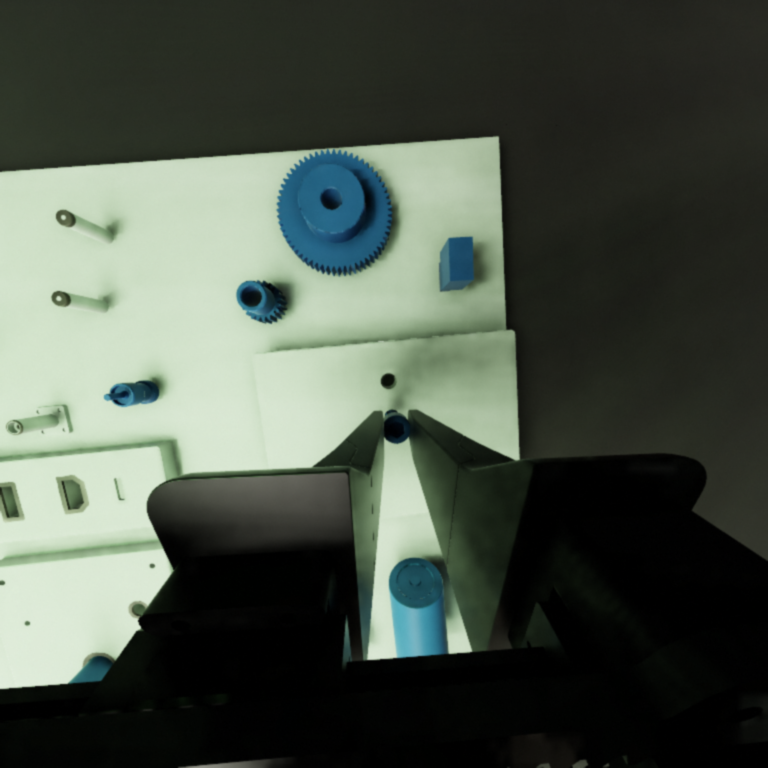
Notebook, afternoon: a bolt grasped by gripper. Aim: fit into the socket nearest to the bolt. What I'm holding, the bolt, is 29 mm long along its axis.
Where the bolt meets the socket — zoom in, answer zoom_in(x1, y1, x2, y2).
zoom_in(290, 330, 430, 470)
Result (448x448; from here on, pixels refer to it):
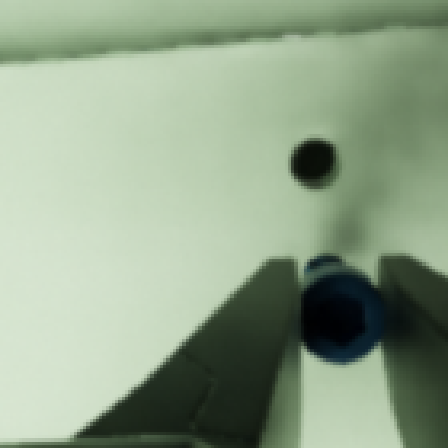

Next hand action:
Shift the bolt 1.4 mm left and 19.2 mm toward the top of the picture. Then guide it straight in.

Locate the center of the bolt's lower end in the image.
(325, 276)

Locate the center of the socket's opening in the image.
(316, 163)

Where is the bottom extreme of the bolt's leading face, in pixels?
(325, 300)

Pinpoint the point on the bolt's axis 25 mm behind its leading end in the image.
(337, 313)

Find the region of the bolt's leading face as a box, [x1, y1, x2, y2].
[302, 253, 349, 300]

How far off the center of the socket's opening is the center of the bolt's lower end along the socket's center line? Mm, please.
Unclear when looking along the axis: roughly 0 to 11 mm. A side view would help.

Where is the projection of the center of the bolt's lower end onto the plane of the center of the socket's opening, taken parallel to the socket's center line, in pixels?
(323, 268)

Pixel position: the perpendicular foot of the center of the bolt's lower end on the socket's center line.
(318, 166)

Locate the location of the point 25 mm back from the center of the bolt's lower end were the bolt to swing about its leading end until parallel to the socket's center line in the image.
(337, 319)
